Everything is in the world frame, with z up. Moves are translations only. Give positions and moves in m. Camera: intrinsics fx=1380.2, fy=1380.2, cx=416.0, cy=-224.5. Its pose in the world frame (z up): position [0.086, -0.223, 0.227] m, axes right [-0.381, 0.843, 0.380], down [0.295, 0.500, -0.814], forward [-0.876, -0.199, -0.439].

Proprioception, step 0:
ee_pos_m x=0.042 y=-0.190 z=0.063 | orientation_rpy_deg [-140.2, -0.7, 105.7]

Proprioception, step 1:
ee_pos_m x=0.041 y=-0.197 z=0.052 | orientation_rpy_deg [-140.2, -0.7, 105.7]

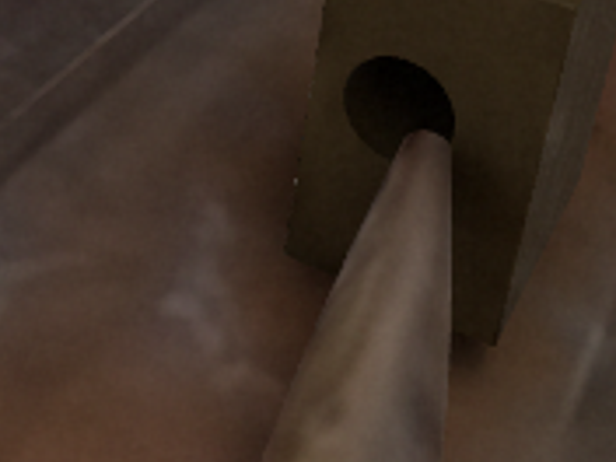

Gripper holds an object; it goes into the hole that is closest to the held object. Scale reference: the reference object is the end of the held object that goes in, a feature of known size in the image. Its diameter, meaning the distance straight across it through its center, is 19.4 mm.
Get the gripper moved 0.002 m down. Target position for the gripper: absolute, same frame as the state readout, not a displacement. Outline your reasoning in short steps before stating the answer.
Now at x=0.041 y=-0.197 z=0.052
Move by x=0.000 y=0.000 z=-0.002
x: 0.041 + 0.000 = 0.041
y: -0.197 + 0.000 = -0.197
z: 0.052 - 0.002 = 0.050
Final answer: x=0.041 y=-0.197 z=0.050

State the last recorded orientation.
[-140.2, -0.7, 105.7]
